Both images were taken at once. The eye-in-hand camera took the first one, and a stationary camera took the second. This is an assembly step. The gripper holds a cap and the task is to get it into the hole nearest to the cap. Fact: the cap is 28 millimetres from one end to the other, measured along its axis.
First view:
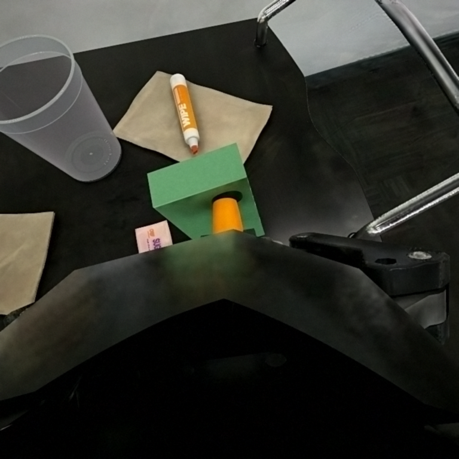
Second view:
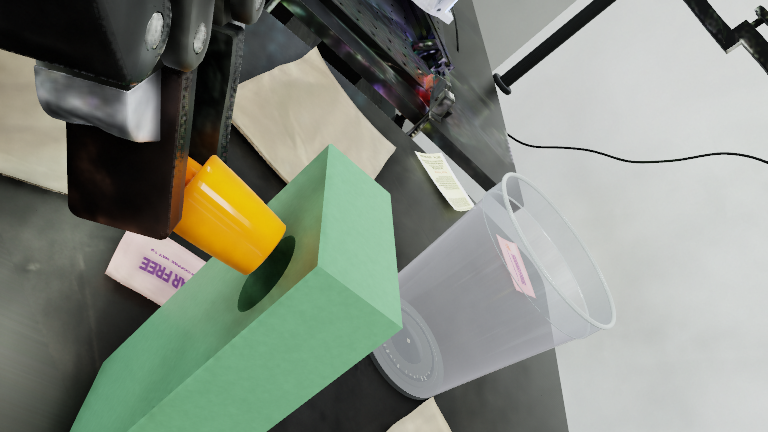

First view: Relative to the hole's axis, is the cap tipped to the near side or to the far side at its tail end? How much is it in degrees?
2.1° to the far side
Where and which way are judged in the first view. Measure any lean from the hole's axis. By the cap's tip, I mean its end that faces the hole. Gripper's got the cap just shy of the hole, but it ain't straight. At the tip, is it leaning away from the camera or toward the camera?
Toward
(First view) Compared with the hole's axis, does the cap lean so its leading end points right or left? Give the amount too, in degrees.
7.8° right
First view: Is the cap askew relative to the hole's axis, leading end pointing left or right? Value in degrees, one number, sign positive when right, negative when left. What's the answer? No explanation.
+7.8
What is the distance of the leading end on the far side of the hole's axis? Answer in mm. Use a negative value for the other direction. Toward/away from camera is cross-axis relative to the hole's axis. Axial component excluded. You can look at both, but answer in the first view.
-3.7
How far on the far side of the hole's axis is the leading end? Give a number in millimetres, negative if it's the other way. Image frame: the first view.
-3.7
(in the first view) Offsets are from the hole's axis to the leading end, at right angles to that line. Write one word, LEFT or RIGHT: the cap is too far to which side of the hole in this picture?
LEFT
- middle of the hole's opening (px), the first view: (227, 199)
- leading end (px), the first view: (224, 202)
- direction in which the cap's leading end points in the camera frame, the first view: [-0.11, -0.95, 0.30]
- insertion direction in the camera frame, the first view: [-0.24, -0.91, 0.34]
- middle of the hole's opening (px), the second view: (266, 272)
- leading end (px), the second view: (266, 251)
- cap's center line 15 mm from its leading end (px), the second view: (215, 209)
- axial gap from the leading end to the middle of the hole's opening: 3.4 mm
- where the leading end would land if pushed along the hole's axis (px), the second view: (277, 259)
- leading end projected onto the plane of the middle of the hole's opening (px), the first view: (223, 197)
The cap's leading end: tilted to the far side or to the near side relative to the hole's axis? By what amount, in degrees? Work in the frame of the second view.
7.4° to the near side
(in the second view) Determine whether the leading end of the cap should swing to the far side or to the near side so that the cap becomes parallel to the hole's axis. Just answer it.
far side
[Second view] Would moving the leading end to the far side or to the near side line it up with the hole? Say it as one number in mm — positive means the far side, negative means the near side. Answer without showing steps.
+0.8
